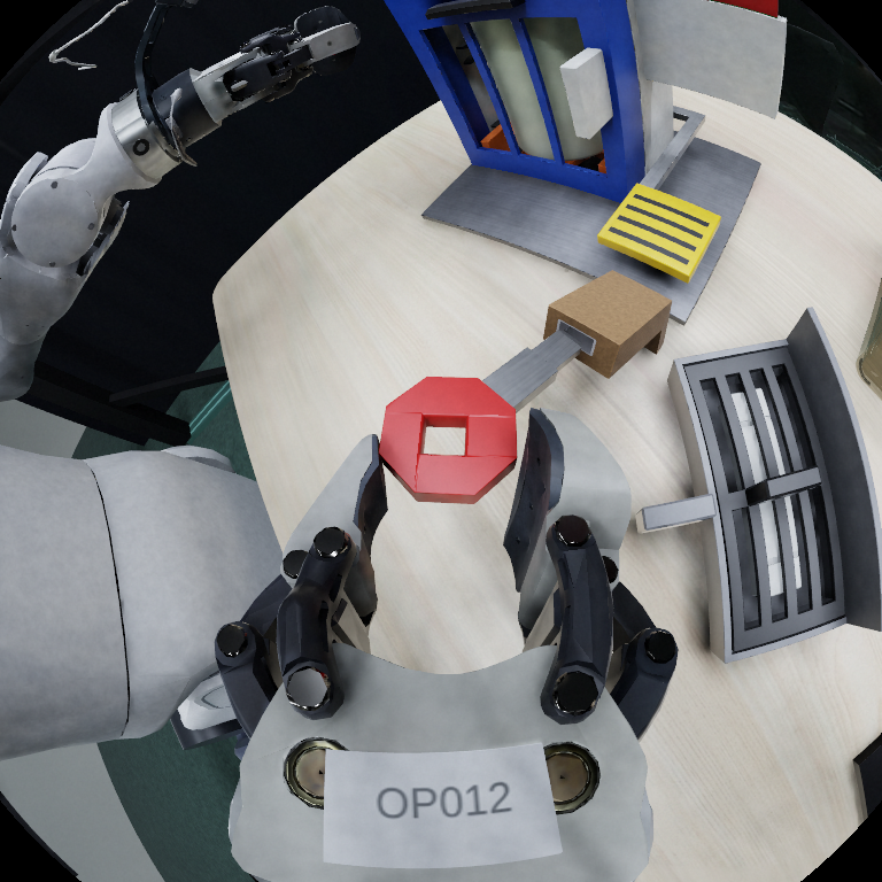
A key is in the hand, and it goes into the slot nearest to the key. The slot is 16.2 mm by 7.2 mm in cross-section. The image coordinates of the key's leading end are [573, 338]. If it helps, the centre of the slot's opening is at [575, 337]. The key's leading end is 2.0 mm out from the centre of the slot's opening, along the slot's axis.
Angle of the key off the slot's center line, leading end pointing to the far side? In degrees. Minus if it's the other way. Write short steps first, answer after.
If it were straight, the key would be seen about 42° from end-on
It's seen about 49° from end-on
Its rear end leans 49 - 42 = 7° to the far side, so its leading end points to the near side
=> -7
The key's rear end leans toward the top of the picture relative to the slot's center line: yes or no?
No
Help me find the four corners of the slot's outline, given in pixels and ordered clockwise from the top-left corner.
[560, 320], [594, 340], [590, 354], [557, 335]
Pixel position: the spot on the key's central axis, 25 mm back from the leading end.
[532, 370]
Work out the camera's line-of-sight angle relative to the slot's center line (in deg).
42
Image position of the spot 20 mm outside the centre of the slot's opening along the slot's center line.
[545, 358]
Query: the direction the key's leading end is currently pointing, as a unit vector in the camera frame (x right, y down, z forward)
[0.75, -0.59, 0.29]
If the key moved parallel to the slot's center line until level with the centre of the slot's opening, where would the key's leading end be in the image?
[575, 336]
